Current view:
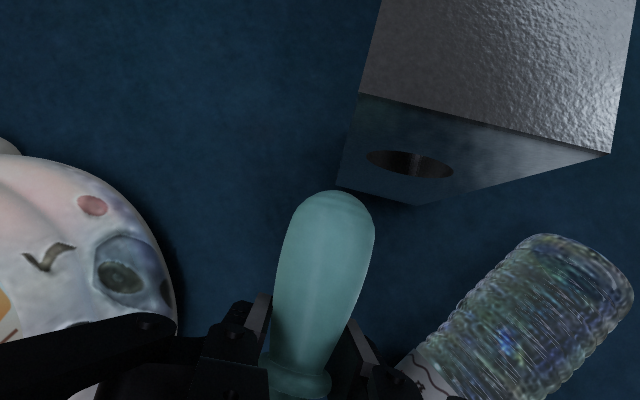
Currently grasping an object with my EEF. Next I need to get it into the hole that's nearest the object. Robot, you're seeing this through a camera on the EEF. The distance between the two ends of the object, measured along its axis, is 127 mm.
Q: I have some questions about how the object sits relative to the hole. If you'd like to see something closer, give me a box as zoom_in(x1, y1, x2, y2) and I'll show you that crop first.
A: zoom_in(180, 20, 560, 400)
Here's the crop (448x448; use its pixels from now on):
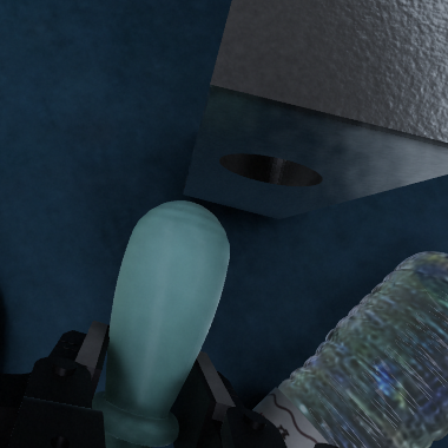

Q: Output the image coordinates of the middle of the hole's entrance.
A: (268, 171)

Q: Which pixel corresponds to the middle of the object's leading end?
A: (191, 203)

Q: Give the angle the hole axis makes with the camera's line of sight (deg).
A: 74.5

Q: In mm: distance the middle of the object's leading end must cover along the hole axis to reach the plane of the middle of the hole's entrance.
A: 16.9 mm

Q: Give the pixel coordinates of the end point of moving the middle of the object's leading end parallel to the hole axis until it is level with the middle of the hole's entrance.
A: (204, 155)

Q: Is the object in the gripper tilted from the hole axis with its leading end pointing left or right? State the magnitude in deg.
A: 0.4 degrees left

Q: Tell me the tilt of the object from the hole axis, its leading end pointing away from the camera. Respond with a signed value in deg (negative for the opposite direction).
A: 8.5

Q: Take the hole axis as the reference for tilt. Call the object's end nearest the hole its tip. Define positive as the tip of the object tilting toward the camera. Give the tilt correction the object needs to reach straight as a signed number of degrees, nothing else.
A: 8.5
